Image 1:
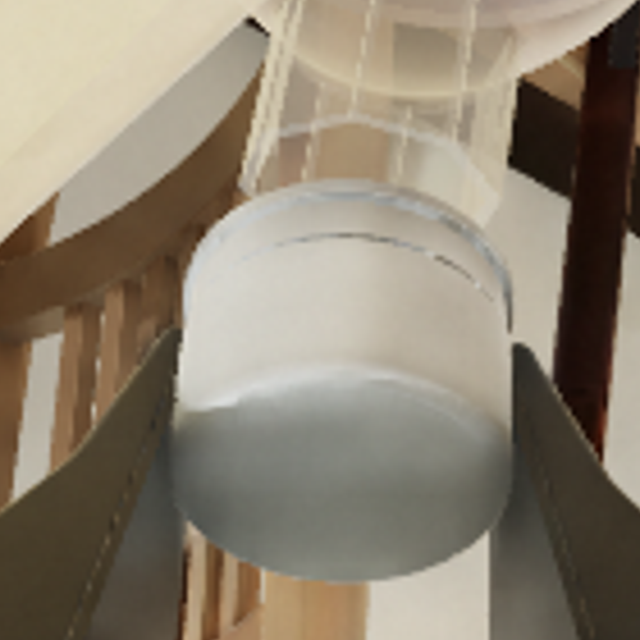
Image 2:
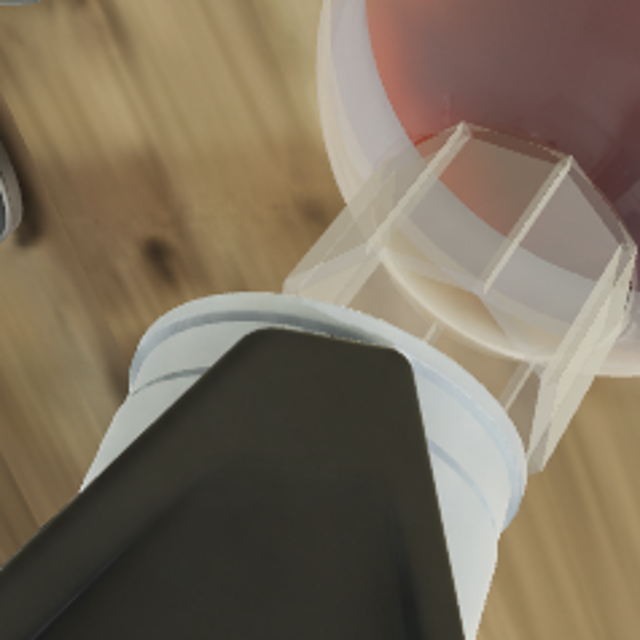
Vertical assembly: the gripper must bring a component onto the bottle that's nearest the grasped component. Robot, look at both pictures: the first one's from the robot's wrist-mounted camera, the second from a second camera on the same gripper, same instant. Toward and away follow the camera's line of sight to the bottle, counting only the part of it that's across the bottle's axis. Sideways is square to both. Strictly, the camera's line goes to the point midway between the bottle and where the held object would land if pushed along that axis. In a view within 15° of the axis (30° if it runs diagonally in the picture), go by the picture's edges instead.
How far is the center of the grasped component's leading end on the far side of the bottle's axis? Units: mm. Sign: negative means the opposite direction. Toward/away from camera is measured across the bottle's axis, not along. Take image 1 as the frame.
3
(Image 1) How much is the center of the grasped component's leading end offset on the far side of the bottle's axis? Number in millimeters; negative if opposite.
3
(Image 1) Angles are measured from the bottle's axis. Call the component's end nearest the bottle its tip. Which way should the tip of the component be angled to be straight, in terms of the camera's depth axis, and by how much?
Toward the camera, 15°
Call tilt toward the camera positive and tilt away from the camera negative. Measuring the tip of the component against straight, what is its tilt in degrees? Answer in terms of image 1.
-15°
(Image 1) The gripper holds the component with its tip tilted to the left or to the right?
The tip is tilted to the left.
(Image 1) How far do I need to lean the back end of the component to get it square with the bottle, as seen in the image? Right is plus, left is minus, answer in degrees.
-6°
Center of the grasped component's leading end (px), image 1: (348, 300)
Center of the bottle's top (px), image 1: (368, 195)
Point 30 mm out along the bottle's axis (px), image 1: (318, 470)
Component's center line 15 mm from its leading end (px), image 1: (344, 417)
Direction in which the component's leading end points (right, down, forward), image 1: [0.05, -0.74, 0.67]
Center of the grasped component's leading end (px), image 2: (328, 423)
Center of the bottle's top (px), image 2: (409, 375)
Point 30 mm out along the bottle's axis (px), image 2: (234, 623)
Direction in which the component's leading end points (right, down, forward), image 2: [0.32, -0.73, 0.61]
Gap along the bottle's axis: 10 mm
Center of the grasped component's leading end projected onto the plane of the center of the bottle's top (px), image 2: (383, 348)
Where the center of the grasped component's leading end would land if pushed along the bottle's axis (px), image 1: (364, 212)
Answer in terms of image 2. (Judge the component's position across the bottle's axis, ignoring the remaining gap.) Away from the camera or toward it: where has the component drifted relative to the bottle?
Toward it
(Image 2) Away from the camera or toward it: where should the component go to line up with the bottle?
Away from it
